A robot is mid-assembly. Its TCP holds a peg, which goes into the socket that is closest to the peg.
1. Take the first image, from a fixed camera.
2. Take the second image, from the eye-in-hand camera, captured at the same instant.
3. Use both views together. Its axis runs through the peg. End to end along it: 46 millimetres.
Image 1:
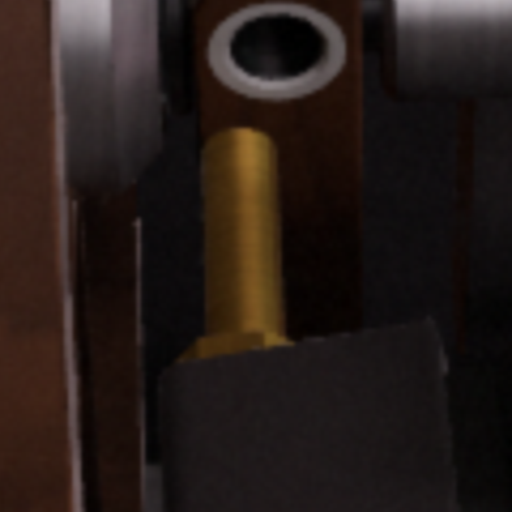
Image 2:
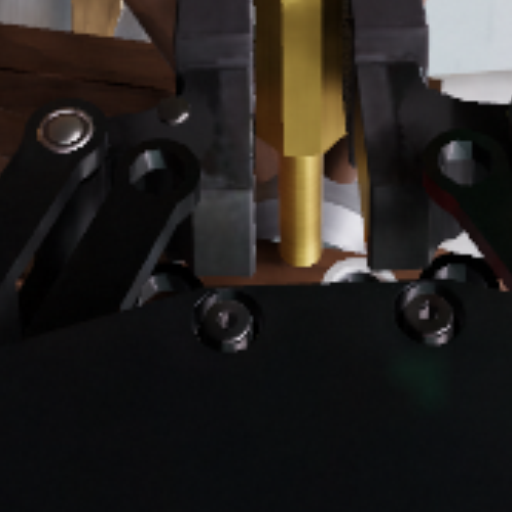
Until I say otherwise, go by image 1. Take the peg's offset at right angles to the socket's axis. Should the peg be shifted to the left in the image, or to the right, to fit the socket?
It should be shifted to the right.
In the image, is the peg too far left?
Yes
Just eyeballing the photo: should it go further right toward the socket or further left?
It should go further right.
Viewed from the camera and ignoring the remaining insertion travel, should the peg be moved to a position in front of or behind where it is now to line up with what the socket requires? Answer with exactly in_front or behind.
in_front
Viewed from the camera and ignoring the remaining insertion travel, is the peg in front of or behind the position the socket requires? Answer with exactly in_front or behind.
behind
